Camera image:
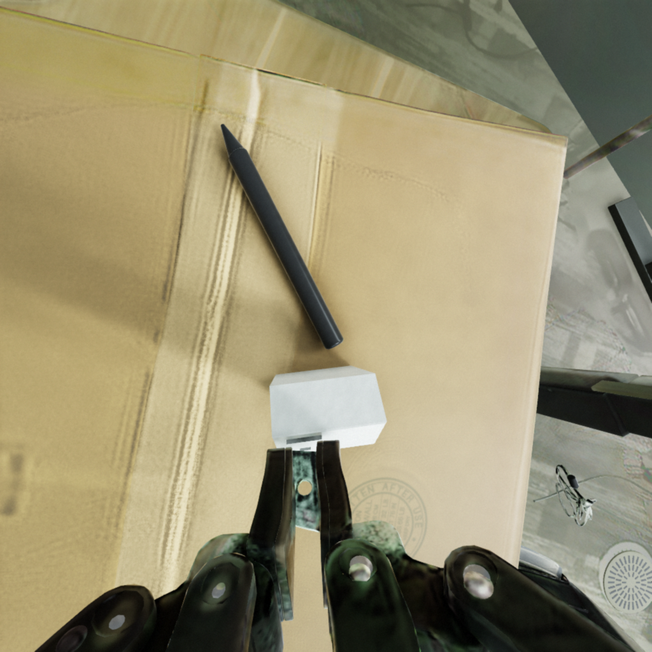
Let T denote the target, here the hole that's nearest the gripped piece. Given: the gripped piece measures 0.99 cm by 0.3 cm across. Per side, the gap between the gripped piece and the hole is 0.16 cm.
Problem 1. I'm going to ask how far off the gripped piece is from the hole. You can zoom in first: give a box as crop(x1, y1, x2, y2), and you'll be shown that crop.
crop(210, 390, 390, 570)
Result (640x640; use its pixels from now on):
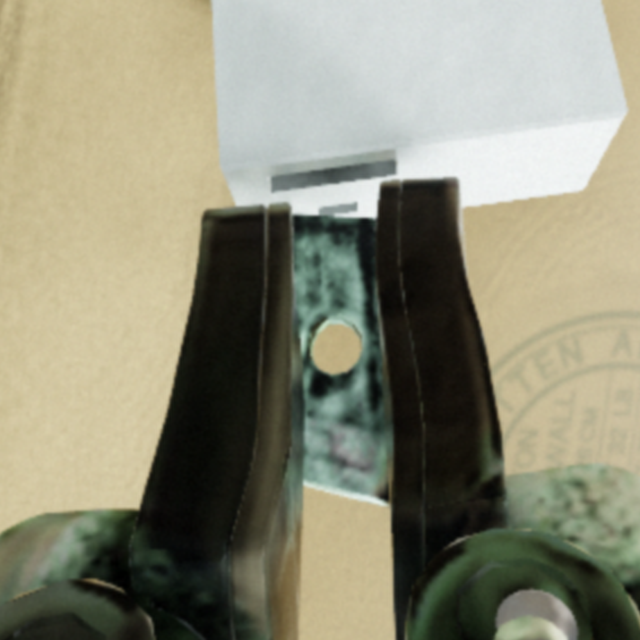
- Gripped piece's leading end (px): (332, 212)
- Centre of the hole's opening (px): (333, 176)
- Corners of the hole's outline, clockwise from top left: (266, 176), (398, 158), (397, 175), (271, 192)
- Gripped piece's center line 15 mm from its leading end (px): (338, 377)
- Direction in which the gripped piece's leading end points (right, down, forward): [-0.08, -0.78, 0.62]
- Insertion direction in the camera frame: [-0.14, -0.83, 0.55]
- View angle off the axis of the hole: 75°
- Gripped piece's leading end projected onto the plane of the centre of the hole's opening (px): (329, 181)
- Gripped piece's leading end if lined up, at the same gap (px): (336, 207)
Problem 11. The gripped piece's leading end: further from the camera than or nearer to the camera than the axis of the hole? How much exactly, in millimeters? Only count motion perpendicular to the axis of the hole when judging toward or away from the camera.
1.8 mm further
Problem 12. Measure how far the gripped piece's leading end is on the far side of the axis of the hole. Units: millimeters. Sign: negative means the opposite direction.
+1.8
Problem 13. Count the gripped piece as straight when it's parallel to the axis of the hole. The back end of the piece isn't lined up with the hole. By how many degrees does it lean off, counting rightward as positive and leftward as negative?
-4°
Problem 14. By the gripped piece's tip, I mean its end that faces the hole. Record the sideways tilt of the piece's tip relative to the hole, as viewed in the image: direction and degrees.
Right, 4°
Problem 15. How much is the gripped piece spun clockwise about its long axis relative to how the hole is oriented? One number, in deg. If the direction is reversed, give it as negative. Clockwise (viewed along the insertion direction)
-1
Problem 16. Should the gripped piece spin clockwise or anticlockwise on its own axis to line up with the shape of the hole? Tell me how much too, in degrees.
1° clockwise
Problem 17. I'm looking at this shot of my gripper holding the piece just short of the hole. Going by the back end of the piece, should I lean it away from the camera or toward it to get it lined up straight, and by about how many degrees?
Away from the camera, 5°
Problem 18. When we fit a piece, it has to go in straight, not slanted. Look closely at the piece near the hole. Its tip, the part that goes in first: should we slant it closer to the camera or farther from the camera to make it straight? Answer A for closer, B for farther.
A
